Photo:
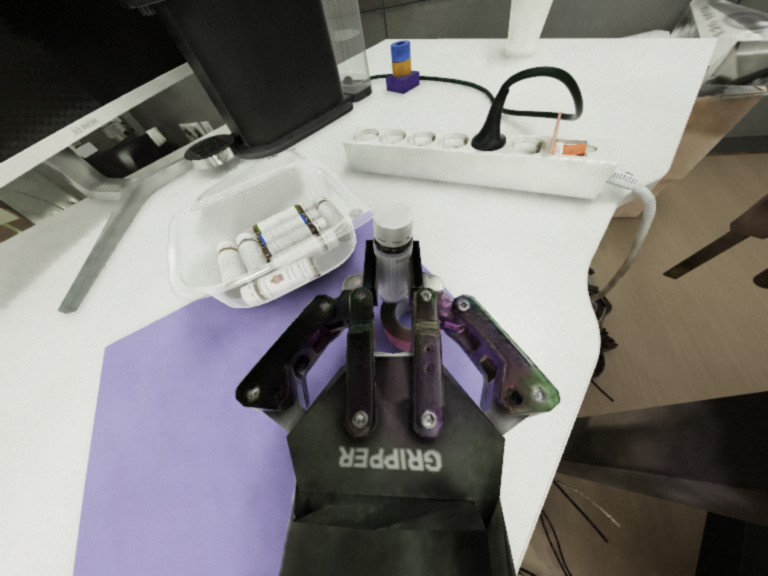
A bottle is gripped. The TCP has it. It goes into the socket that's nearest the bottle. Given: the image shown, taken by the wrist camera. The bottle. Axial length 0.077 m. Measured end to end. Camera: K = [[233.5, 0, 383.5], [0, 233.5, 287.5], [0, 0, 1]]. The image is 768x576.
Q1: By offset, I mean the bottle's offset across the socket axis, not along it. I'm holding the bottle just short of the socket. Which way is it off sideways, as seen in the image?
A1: Left.
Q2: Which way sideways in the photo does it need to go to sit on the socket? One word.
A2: right
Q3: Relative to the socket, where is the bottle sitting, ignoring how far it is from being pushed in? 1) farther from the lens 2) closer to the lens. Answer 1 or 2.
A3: 1
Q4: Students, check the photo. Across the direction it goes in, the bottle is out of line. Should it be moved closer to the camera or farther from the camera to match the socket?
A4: Closer
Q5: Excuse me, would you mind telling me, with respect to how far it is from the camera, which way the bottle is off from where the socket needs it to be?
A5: Too far from the camera
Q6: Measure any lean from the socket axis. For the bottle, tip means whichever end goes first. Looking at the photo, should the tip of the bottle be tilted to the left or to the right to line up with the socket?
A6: To the right.
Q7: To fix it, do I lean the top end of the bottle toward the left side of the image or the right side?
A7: Left side
